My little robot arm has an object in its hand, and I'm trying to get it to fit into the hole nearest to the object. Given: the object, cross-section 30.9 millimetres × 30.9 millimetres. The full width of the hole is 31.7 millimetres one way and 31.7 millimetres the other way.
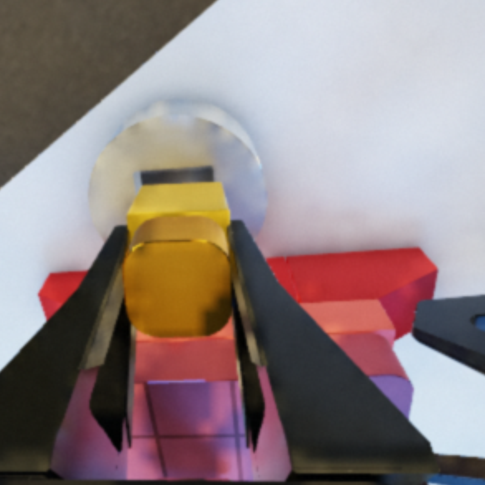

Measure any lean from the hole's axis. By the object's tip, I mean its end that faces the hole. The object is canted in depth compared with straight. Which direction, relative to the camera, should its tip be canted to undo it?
Toward the camera
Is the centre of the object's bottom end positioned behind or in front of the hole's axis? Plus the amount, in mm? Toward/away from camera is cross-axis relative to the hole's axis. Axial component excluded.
Behind, 2.5 mm
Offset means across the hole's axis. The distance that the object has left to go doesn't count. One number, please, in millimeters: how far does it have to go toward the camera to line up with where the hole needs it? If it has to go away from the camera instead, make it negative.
+2.5 mm
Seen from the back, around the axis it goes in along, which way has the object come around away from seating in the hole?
Clockwise
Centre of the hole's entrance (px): (176, 205)
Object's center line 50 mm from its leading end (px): (178, 277)
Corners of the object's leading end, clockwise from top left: (140, 185), (221, 181), (223, 257), (146, 259)
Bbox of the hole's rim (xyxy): [132, 165, 217, 241]
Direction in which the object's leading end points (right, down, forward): [0.08, -0.31, 0.95]
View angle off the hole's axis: 25°
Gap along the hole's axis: 9.3 mm
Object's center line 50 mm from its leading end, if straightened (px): (175, 302)
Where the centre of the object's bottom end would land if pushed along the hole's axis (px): (183, 211)
